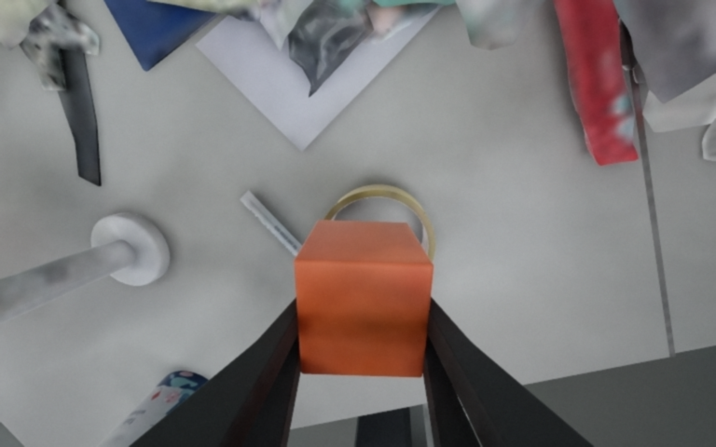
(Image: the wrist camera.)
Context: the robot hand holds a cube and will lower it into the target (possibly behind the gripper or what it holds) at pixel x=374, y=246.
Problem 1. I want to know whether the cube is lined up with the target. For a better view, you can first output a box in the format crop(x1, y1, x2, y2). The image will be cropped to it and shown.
crop(270, 90, 540, 360)
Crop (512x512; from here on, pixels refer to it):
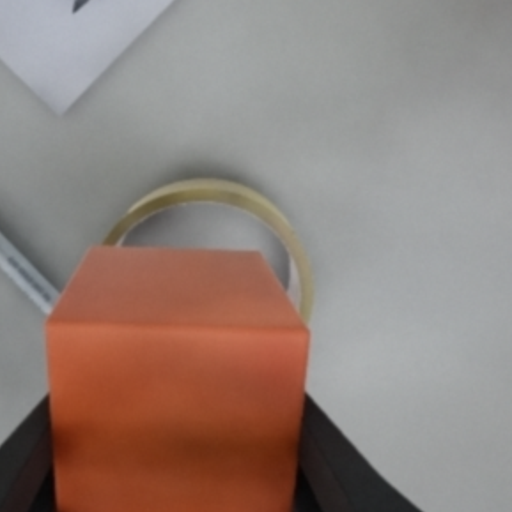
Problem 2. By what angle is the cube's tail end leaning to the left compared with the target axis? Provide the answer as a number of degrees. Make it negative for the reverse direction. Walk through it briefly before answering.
Leading end at (172, 330)
30 mm back along its center line: (171, 388)
If it were straight, that would be at (158, 387)
The difference has a component of 13.4 px to the right
At about 4.37 px/mm, that's 13.4 / 4.37 = 3.1 mm
Its tail end leans asin(3.1 / 30) = 6° that way, so its leading end points to the left
=> -6
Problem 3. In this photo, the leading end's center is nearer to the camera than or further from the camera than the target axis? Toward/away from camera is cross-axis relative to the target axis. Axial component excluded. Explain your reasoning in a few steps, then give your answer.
Leading end at (172, 330), target at (196, 296)
Gap along the axis ≈ 48.9 mm
Pushed straight in, it lands at (187, 273)
Its miss has a component of 20.5 px nearer to the camera
Scale that way ≈ 2.43 px/mm
Offset = 20.5 / 2.43 = 8.4 mm
=> Nearer
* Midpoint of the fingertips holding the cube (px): (174, 401)
